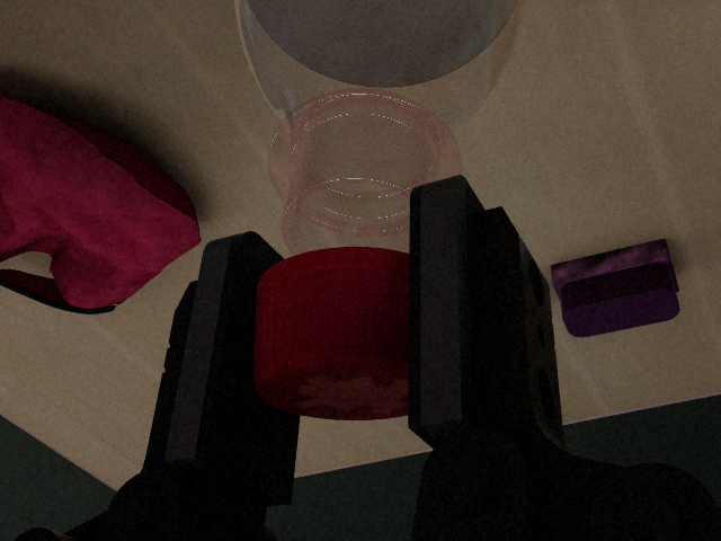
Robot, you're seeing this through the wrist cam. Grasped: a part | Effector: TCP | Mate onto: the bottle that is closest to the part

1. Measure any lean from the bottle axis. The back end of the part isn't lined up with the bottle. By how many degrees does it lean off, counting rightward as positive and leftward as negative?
+4°

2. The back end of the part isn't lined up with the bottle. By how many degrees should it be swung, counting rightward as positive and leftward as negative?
-4°

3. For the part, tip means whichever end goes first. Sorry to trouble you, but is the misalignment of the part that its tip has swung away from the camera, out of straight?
No
